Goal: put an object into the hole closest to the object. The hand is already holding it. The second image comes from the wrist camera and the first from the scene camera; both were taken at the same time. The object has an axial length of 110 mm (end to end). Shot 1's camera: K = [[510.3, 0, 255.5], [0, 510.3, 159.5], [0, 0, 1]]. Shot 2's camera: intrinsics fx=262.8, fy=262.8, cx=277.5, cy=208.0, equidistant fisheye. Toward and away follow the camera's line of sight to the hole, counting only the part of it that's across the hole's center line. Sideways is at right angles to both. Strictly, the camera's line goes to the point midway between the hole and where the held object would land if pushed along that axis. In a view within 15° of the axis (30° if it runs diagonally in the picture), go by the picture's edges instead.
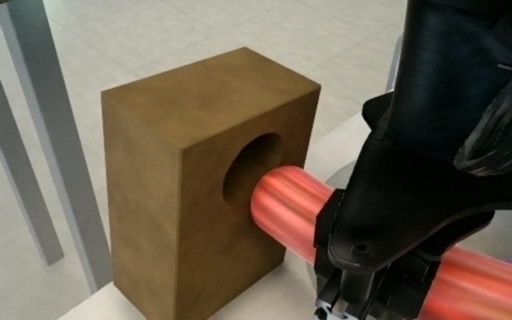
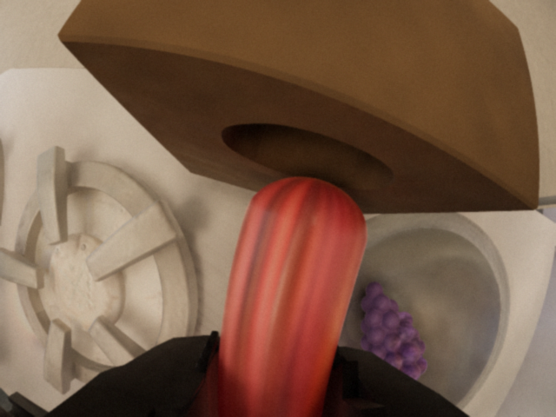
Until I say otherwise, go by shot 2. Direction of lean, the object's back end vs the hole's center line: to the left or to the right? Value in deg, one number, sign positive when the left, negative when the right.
-13
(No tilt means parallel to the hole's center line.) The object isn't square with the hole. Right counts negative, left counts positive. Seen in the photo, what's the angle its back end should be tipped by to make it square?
13°
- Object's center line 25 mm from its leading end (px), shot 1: (317, 217)
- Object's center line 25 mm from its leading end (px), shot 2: (296, 294)
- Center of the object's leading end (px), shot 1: (256, 190)
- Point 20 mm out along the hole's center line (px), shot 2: (274, 273)
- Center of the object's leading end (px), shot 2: (303, 177)
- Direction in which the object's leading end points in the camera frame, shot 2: [0.05, -1.00, 0.05]
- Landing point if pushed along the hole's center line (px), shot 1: (255, 189)
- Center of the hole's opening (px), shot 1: (253, 170)
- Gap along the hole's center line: 0.1 cm
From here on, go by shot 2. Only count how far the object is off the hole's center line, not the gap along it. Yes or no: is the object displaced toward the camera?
No
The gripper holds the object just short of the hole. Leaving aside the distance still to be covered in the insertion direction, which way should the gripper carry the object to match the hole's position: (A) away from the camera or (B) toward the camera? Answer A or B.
B
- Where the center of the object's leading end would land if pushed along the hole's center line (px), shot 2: (303, 174)
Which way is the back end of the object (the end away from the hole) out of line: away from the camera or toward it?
Away from the camera
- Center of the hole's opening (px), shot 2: (305, 162)
